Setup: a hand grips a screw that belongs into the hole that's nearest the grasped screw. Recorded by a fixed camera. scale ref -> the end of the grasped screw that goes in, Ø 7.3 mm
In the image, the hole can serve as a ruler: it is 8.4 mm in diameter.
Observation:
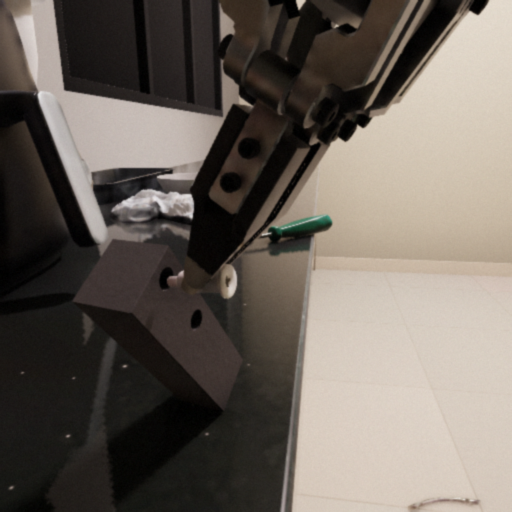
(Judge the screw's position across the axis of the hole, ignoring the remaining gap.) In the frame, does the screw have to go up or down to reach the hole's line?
It has to go up in the frame.

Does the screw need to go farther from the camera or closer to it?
Farther from the camera, by 2.0 mm.

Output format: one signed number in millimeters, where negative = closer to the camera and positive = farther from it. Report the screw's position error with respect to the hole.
-2.0

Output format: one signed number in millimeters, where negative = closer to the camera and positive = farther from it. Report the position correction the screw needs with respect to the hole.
2.0

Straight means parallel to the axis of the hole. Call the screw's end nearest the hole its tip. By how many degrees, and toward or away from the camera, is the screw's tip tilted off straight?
3 degrees, away from the camera.

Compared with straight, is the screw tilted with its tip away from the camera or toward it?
It's tilted with its tip away from the camera.

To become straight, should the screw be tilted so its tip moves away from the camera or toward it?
It should be tilted so its tip moves toward the camera.

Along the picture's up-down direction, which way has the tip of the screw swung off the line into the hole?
Downward
